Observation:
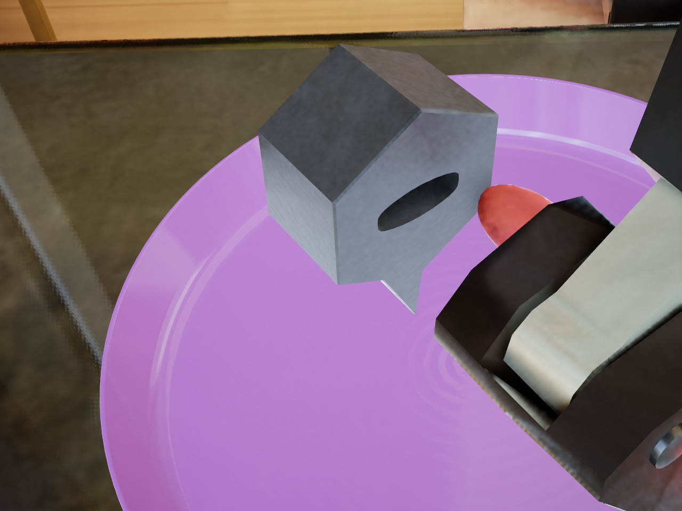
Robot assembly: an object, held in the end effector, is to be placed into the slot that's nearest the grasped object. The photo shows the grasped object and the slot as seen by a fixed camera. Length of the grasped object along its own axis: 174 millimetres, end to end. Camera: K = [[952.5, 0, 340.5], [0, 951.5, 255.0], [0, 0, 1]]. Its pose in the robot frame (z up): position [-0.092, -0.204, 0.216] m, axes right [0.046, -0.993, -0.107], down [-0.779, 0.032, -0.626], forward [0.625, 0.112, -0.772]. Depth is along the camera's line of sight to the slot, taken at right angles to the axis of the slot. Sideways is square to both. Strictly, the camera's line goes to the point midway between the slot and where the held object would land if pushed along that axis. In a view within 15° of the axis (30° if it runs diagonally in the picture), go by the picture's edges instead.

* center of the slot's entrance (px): (418, 201)
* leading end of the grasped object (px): (487, 189)
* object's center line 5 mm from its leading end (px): (501, 202)
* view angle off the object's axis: 64.3 degrees
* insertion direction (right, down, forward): [-0.58, -0.59, 0.56]
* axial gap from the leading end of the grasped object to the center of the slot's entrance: 9 mm
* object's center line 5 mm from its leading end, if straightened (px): (501, 200)
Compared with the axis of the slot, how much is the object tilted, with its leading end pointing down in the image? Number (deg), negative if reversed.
-3.2
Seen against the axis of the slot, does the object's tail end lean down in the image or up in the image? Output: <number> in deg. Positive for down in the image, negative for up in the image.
+3.2
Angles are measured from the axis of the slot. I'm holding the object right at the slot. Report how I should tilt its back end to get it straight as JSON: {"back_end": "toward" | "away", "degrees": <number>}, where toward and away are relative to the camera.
{"back_end": "toward", "degrees": 4.6}
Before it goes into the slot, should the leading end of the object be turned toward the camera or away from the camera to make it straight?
away
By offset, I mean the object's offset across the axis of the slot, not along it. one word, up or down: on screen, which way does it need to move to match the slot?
down
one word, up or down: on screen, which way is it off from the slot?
up
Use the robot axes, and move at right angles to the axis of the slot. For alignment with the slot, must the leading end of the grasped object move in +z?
no
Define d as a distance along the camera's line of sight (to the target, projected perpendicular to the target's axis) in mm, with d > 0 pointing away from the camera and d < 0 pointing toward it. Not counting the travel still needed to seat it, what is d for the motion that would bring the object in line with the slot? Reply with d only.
-5
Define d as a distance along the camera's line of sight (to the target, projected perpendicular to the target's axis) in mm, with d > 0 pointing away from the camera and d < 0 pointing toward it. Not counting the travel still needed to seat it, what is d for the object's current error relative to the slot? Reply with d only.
5
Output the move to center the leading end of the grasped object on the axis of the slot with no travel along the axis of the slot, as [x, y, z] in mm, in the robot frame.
[-8.6, 10.8, -1.6]
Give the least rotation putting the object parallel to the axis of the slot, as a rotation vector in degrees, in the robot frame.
[-4, 4, 1]
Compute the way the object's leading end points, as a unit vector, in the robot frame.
[0.78, 0.61, 0.10]
